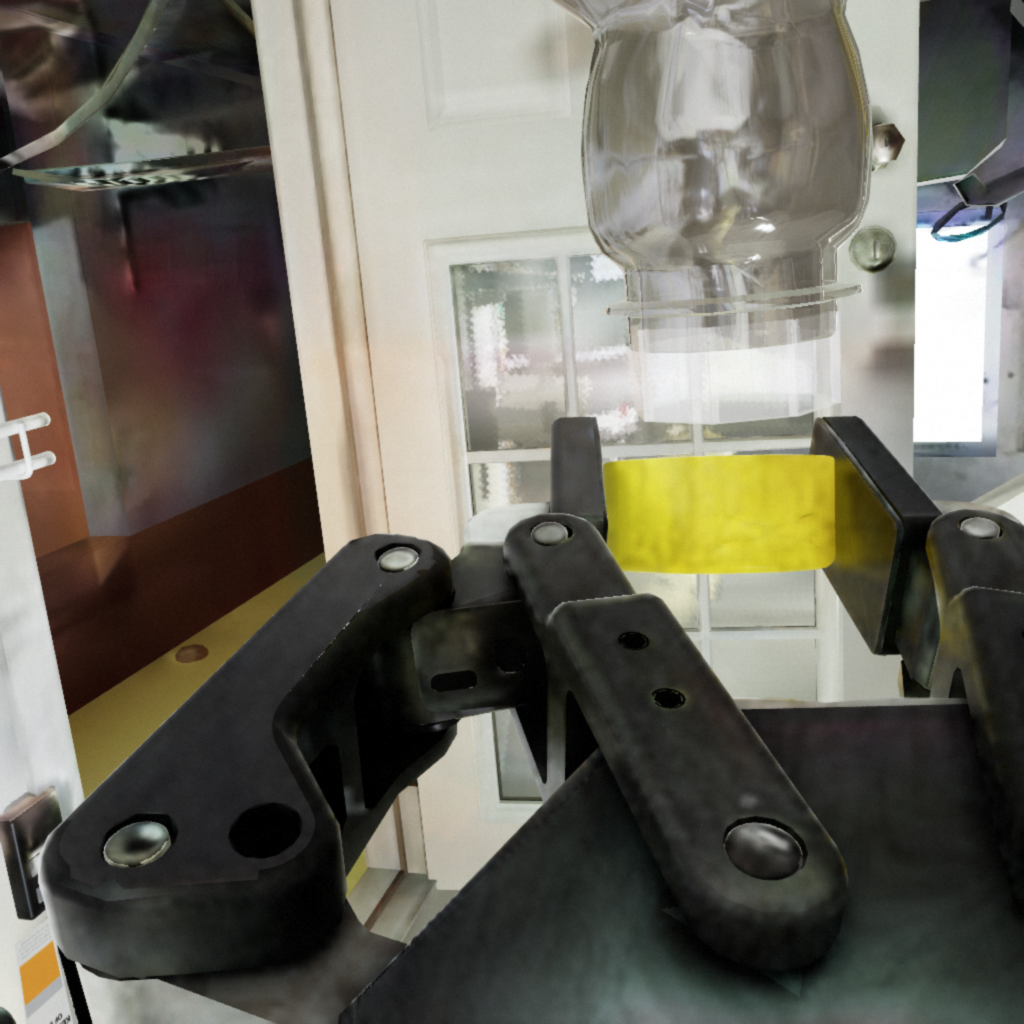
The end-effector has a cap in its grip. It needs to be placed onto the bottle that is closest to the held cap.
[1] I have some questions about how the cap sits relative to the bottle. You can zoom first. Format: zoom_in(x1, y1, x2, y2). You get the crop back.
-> zoom_in(580, 230, 990, 640)
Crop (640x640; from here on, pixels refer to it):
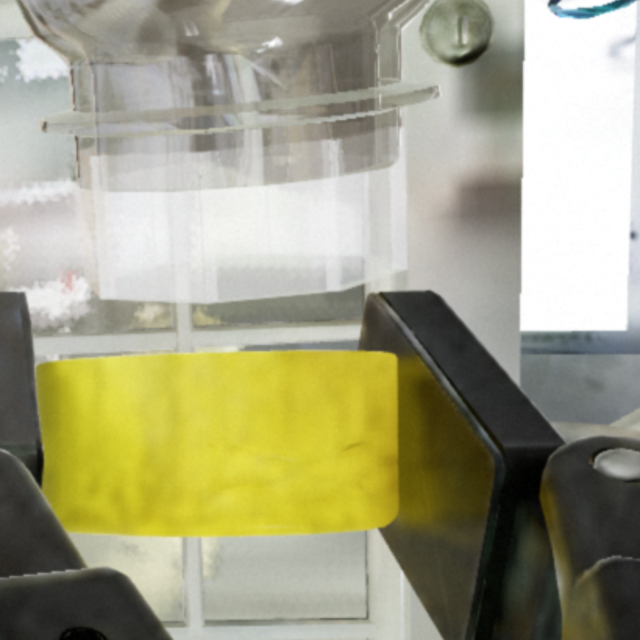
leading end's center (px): (212, 359)
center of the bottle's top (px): (240, 277)
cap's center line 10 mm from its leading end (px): (214, 462)
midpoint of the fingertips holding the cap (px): (187, 367)
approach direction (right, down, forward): [-0.08, -0.97, -0.23]
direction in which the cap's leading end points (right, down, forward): [-0.02, -1.00, -0.01]
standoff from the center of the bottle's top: 8.9 mm
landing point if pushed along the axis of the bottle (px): (208, 268)
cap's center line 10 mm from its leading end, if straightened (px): (216, 459)
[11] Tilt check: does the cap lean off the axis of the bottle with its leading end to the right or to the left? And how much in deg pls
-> 1° right
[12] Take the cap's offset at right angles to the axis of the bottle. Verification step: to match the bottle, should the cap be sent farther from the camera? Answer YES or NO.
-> NO
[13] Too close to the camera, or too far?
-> Too far.
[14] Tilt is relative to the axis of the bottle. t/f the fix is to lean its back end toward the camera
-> false
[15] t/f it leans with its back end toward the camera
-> true
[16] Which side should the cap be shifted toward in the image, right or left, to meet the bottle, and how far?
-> Right, 2.9 mm
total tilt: 14°
